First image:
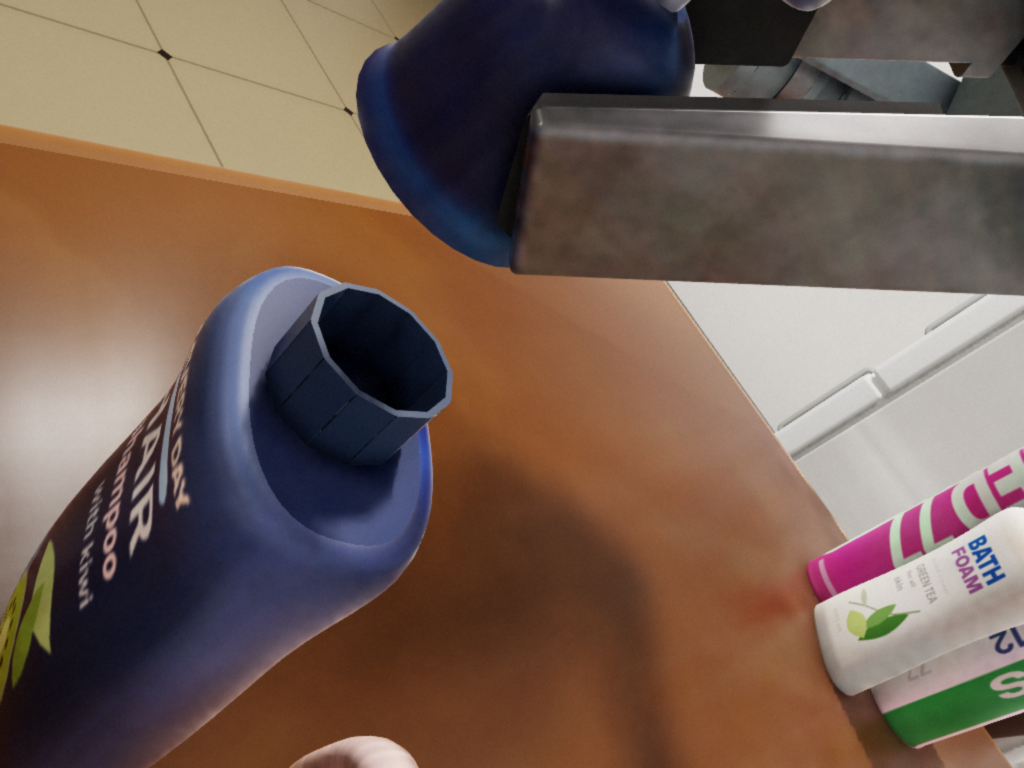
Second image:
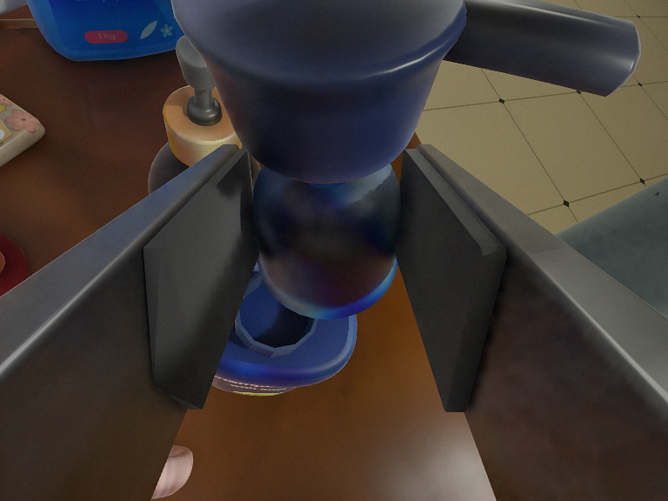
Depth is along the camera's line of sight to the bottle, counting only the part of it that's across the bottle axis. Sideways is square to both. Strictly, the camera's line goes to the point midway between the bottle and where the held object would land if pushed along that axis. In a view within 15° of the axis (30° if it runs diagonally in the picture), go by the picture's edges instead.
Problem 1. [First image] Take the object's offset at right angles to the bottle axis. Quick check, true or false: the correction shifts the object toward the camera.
True
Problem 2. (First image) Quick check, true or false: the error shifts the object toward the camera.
False
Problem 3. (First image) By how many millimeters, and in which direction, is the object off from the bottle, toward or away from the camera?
2.5 mm away from the camera
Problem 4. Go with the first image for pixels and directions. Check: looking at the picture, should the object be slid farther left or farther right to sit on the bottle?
Farther right
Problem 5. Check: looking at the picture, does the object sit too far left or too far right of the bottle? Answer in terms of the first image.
Too far left
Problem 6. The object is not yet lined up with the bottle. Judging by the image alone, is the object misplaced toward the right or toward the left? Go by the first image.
Toward the left
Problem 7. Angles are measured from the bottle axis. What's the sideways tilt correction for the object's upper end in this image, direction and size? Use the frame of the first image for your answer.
Left, 6.9°
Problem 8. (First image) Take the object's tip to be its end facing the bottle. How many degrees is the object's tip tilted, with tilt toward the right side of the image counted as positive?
-6.9°
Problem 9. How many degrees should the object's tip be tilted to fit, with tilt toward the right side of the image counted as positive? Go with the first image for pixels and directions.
6.9°
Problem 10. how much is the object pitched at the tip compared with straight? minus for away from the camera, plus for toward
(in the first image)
-13.6°
